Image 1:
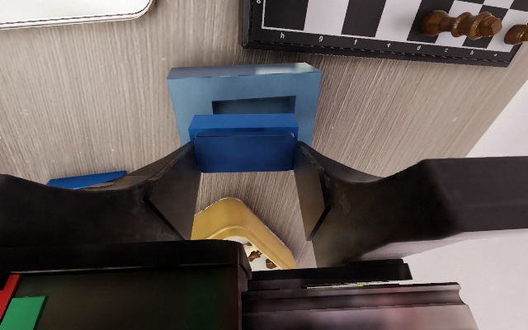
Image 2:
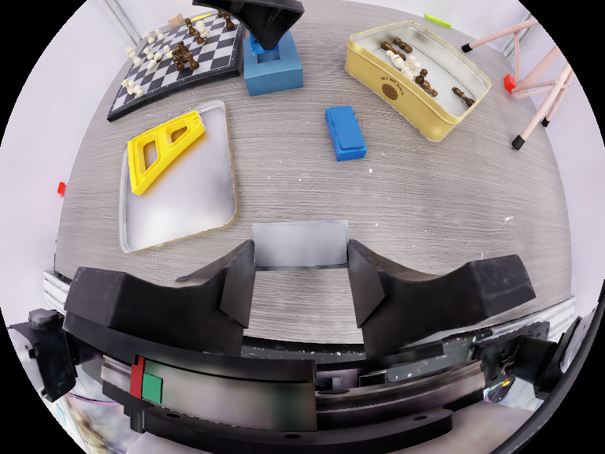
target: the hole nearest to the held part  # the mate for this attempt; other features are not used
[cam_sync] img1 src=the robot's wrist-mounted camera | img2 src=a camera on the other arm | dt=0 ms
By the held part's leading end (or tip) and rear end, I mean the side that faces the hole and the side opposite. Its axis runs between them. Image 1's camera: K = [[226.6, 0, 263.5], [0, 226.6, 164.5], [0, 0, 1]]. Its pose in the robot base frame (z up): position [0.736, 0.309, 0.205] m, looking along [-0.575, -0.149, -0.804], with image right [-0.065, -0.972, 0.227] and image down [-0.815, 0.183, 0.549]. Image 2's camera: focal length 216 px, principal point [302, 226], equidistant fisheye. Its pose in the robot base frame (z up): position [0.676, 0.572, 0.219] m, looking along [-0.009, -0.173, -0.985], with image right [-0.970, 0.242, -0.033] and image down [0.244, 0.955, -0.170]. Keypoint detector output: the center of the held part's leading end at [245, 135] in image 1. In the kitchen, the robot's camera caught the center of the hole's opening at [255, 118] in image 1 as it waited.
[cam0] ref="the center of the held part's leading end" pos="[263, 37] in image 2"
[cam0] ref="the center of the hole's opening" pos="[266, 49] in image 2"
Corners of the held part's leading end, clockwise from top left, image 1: [194, 114], [294, 113], [290, 154], [202, 155]
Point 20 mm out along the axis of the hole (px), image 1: [260, 129]
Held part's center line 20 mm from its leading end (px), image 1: [245, 151]
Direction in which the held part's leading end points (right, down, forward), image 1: [-0.04, -0.59, 0.80]
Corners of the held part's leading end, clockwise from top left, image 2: [250, 27], [273, 23], [278, 50], [253, 55]
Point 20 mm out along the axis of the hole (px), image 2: [264, 39]
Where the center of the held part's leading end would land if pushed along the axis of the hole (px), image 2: [266, 54]
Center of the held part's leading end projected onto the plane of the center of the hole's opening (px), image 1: [239, 119]
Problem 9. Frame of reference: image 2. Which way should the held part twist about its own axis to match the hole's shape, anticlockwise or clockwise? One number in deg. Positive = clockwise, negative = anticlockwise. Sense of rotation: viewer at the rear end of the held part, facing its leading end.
0
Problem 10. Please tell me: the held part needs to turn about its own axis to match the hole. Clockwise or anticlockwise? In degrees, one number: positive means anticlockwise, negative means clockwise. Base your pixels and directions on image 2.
0
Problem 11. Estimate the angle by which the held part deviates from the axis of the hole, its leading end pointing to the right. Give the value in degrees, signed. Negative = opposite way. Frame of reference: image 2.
-2
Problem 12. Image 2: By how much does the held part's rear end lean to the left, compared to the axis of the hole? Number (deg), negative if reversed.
-2
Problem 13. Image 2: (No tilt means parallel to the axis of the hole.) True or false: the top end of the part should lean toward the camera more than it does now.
False
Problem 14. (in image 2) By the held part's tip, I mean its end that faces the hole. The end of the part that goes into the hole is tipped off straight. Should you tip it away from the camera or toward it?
toward
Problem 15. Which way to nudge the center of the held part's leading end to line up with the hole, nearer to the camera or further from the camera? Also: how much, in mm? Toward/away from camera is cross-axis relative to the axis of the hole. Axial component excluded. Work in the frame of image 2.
Further, 13 mm
